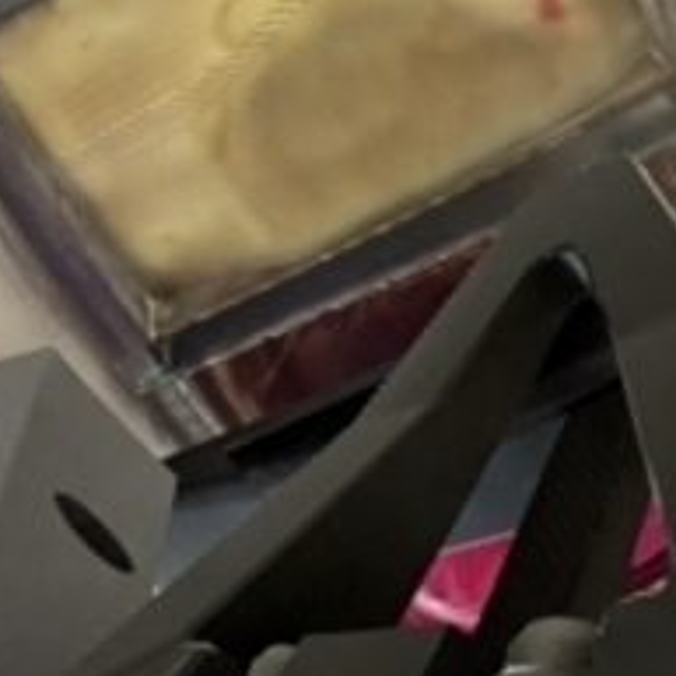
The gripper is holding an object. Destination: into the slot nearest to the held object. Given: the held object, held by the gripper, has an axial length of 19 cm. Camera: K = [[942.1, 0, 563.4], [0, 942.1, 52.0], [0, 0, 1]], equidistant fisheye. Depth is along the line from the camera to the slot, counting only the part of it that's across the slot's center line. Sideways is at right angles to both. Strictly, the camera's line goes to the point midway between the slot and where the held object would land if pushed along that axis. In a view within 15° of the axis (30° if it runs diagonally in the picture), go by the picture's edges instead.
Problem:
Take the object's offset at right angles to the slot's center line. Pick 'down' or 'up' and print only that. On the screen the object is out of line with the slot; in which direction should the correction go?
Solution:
down
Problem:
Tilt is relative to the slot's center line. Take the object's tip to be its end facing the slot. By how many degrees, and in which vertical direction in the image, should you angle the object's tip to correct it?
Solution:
7.0° up
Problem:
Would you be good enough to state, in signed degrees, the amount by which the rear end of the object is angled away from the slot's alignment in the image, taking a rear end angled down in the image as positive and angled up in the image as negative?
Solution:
-7.0°
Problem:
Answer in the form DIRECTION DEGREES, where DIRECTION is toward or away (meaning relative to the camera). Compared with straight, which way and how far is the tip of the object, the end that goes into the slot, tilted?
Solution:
away 11.7
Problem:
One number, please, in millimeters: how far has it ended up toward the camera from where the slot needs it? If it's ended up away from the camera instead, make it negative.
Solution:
-2 mm
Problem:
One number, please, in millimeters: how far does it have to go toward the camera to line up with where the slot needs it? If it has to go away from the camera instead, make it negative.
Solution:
+2 mm
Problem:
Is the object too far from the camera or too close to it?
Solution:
Too far from the camera, by 2 mm.
